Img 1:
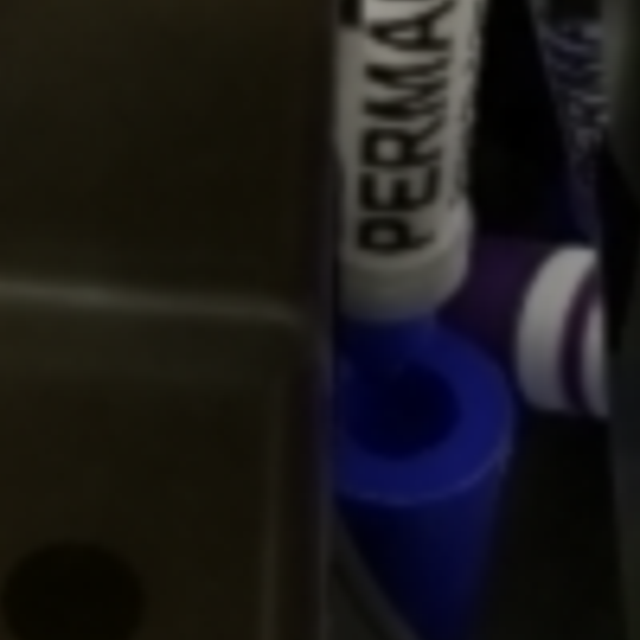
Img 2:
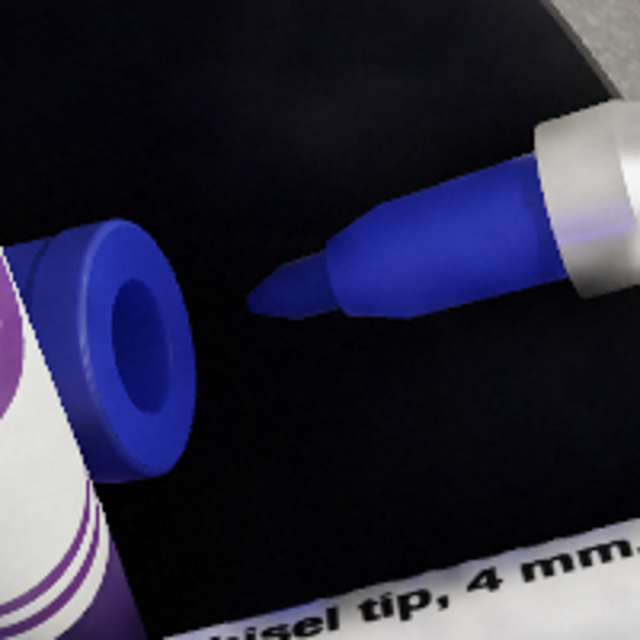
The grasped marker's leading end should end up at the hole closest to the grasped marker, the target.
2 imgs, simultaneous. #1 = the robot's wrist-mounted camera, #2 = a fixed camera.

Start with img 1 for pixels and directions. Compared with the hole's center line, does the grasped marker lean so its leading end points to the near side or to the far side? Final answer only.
Far side
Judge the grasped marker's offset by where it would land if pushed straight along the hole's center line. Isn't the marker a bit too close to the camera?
Yes
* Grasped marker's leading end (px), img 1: [374, 378]
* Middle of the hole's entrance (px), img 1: [396, 408]
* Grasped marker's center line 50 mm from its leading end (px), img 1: [395, 61]
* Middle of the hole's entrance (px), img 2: [143, 347]
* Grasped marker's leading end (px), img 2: [251, 303]
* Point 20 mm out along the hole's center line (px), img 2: [405, 302]
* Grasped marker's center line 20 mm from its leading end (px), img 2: [519, 226]
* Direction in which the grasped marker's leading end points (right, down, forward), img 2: [-0.89, 0.24, 0.39]
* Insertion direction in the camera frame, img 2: [-0.90, 0.15, 0.40]
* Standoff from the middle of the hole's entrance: 8.1 mm
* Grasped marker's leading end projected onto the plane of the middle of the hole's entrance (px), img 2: [151, 321]
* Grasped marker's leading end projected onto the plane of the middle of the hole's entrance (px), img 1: [370, 426]
